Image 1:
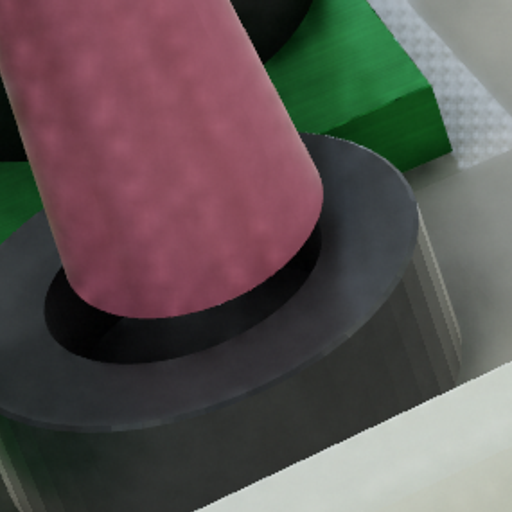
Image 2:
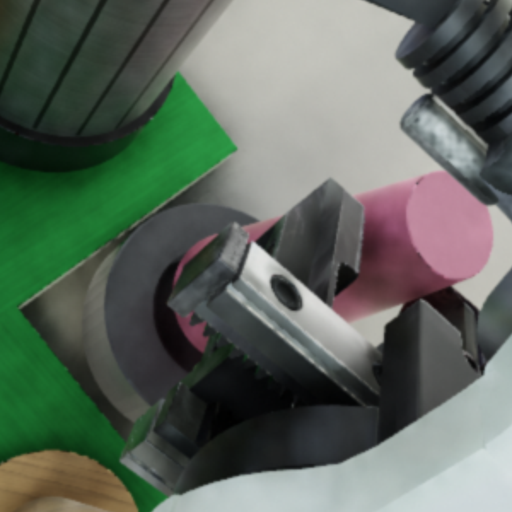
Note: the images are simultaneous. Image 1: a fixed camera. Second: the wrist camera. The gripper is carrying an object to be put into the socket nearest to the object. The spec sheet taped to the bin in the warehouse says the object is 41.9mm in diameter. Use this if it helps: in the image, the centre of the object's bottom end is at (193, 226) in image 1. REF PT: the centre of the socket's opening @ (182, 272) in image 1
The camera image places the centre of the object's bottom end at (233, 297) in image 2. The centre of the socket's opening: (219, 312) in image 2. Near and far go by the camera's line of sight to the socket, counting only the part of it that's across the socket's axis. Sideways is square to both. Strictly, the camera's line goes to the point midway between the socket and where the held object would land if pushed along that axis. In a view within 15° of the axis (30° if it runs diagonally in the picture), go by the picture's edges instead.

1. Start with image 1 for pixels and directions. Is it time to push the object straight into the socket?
No. Tilt the object's tail end 5° away from the camera, pivoting on its leading end. Shift the object 4.1 mm left and 1.8 mm towards the camera. Then push it straight in.
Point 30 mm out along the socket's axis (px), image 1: (122, 114)
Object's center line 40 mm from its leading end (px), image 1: (109, 25)
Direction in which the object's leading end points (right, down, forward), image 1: [0.27, 0.72, 0.64]
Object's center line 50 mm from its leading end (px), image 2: (316, 269)
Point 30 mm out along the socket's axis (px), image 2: (260, 290)
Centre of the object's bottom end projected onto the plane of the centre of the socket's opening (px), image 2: (225, 302)
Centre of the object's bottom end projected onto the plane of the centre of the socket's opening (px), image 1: (205, 257)
